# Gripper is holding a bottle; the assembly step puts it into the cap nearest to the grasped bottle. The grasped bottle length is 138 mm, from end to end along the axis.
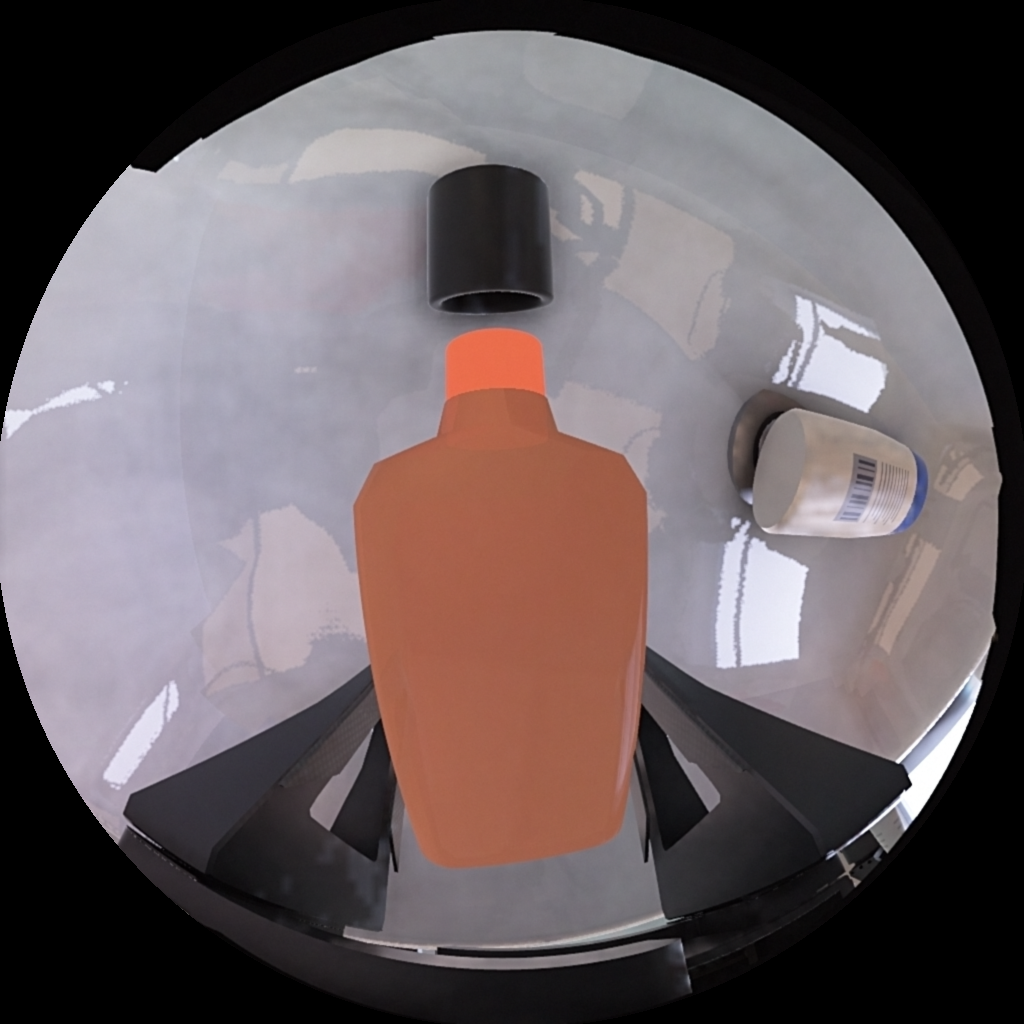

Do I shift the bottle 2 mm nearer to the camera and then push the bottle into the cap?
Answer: Not yet. That move goes the wrong way. Swing the bottle's back end 20° further from the camera, pivoting on its leading end. Shift the bottle 2 mm further from the camera. Then slide it straight in.
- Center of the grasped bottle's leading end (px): [493, 350]
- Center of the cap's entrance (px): [491, 303]
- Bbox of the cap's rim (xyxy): [441, 292, 541, 313]
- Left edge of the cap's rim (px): [441, 307]
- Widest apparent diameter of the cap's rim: 100 px
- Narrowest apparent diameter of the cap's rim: 21 px
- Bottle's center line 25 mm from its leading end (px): [498, 450]
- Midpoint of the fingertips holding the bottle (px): [510, 665]
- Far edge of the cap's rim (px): [491, 313]
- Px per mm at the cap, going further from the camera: 0.8
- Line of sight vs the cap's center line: 78°
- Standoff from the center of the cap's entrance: 12 mm
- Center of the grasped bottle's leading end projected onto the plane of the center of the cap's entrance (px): [492, 302]
